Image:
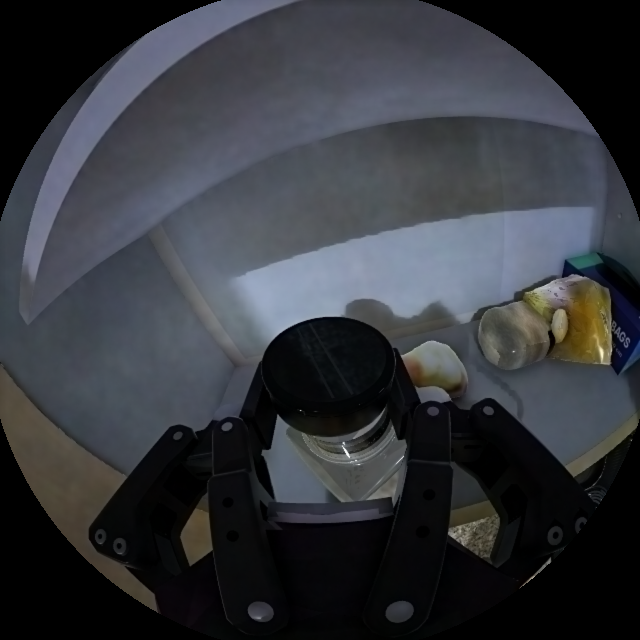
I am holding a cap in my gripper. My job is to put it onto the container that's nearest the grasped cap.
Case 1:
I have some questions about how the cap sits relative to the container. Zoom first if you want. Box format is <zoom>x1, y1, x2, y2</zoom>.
<zoom>270, 290, 450, 470</zoom>
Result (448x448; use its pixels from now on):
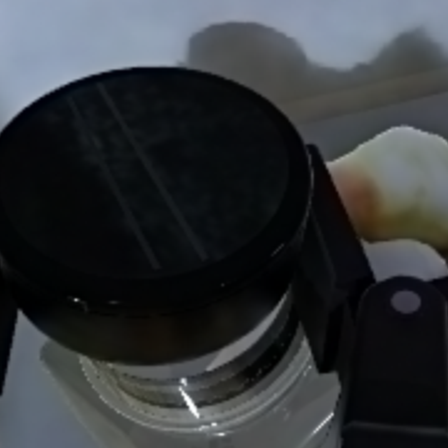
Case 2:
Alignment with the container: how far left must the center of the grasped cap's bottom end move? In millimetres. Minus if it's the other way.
-1.0
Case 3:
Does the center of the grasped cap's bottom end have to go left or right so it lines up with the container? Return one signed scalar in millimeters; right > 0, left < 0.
1.0
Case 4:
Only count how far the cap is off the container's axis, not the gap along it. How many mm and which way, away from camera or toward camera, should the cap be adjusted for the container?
1.1 mm toward the camera.
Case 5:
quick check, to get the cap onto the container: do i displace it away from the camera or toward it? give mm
toward the camera, 1.1 mm
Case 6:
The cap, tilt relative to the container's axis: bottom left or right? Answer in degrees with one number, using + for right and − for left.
-14
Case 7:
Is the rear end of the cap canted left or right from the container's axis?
Right
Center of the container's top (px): x=175, y=274
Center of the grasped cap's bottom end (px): x=149, y=234
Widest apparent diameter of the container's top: 243 px
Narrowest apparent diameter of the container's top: 194 px
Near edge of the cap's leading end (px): x=209, y=357
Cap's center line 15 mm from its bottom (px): x=144, y=177
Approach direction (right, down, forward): [0.33, 0.76, 0.56]
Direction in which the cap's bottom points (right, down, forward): [0.09, 0.82, 0.57]
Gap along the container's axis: 13.6 mm
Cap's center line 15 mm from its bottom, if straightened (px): x=122, y=182
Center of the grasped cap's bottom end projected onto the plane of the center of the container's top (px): x=169, y=272
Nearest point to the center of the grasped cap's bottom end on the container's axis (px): x=156, y=235
